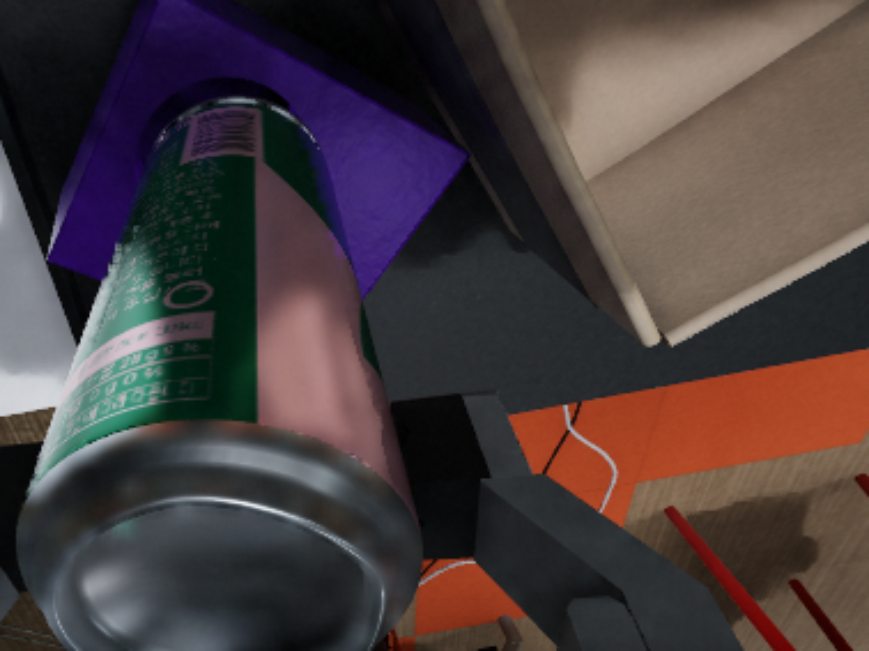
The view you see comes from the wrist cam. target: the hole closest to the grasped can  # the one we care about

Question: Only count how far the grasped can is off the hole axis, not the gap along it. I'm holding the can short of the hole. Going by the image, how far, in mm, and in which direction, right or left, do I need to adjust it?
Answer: 2.0 mm, left

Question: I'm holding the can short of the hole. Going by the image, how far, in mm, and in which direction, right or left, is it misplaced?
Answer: 2.0 mm, right

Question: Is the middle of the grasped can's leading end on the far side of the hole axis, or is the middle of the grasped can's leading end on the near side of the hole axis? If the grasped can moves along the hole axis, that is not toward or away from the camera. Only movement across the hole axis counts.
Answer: near side

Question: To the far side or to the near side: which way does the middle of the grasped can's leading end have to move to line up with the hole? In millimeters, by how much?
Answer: far side, 3.2 mm

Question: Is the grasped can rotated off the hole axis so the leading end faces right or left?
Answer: right

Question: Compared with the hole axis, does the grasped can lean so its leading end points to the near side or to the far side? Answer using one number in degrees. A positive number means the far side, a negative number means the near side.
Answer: 3
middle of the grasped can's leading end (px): [235, 188]
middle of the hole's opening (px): [223, 168]
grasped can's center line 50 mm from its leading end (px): [231, 276]
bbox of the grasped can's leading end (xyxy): [145, 94, 328, 268]
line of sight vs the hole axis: 23°
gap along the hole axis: 23.6 mm
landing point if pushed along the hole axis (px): [226, 157]
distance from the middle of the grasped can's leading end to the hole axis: 3.7 mm
